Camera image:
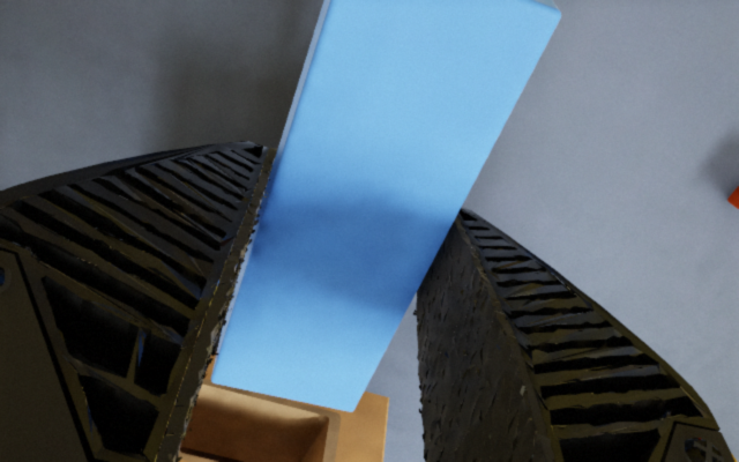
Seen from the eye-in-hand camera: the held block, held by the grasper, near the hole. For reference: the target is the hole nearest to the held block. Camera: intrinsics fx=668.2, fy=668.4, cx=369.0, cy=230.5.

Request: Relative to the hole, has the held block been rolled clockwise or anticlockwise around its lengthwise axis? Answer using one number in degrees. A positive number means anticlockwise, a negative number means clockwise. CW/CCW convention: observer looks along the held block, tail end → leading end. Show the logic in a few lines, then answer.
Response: Across its leading end, its midline runs from [215, 356] to [353, 386]
Matched to the hole, that would run from [216, 353] to [353, 389]
So it's rolled about 3° anticlockwise
Answer: 3
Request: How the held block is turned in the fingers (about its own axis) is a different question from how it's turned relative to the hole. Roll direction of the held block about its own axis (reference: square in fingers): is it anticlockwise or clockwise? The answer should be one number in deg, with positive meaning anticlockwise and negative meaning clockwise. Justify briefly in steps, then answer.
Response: Across its leading end, its midline runs from [215, 356] to [353, 386]
Square in the fingers, that would run from [215, 355] to [353, 387]
So it's rolled about 1° anticlockwise
Answer: 1
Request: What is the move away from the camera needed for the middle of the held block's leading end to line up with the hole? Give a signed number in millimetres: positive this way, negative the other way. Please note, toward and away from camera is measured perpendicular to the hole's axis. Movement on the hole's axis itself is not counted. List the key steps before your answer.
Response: Leading end at [286, 371], hole at [258, 433]
Gap along the axis ≈ 19.6 mm
Pushed straight in, it lands at [265, 412]
Its miss has a component of 21.7 px further from the camera
Scale that way ≈ 4.35 px/mm
Offset = 21.7 / 4.35 = 5.0 mm
Answer: -5.0
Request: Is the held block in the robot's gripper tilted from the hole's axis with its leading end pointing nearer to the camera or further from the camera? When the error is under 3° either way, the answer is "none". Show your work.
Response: Leading end at [286, 371]
50 mm back along its center line: [369, 168]
If it were straight, that would be at [365, 212]
The difference has a component of 46.8 px further from the camera
At about 4.5 px/mm, that's 46.8 / 4.5 = 10.4 mm
Its tail end leans asin(10.4 / 50) = 12° that way, so its leading end points nearer to the camera
Answer: nearer
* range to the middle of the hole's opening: 15.2 cm
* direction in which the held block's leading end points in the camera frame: [-0.33, 0.76, 0.56]
